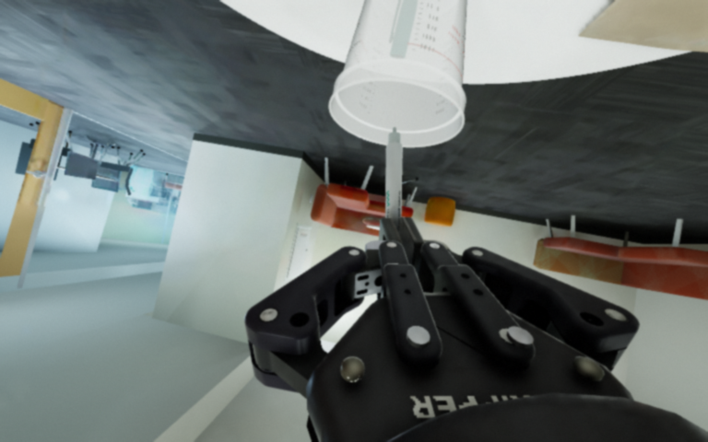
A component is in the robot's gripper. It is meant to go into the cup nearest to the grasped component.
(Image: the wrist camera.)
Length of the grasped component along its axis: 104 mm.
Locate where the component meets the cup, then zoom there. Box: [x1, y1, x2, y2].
[250, 0, 480, 230]
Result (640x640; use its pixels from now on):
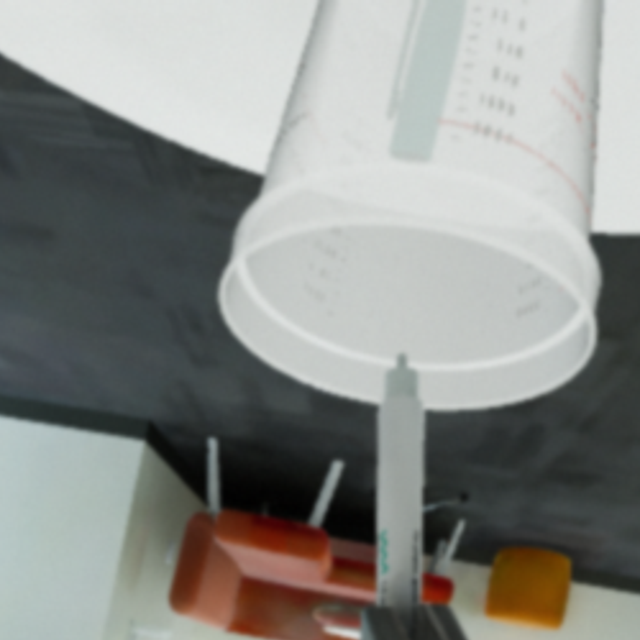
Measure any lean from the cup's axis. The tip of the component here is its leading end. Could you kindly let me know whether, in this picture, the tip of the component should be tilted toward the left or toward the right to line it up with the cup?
The tip should be tilted toward the right.
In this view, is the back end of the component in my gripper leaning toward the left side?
No
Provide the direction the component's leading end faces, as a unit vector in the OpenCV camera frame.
[0.04, -0.98, 0.20]
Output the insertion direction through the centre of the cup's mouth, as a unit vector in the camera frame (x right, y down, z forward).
[0.19, -0.98, 0.06]
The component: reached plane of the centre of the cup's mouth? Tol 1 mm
yes
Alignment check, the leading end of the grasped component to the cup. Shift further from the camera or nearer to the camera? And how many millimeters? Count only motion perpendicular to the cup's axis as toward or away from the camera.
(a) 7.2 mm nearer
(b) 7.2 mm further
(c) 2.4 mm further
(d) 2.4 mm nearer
a
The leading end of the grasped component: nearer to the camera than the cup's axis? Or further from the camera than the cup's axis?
further
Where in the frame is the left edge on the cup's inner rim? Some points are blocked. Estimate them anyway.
(226, 312)
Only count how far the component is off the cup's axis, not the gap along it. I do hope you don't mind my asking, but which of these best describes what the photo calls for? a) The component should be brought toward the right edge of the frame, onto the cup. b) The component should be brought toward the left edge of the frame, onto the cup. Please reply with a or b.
b
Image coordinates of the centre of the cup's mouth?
(398, 338)
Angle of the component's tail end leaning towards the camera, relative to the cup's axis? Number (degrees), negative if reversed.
+7.4
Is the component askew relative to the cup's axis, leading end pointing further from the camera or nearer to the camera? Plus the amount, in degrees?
further, 7.4°
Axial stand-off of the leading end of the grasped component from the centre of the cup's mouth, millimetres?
0.5 mm
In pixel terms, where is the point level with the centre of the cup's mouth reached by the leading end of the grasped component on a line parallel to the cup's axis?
(402, 351)
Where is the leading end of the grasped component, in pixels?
(401, 353)
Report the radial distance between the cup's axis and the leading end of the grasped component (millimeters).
7.4 mm
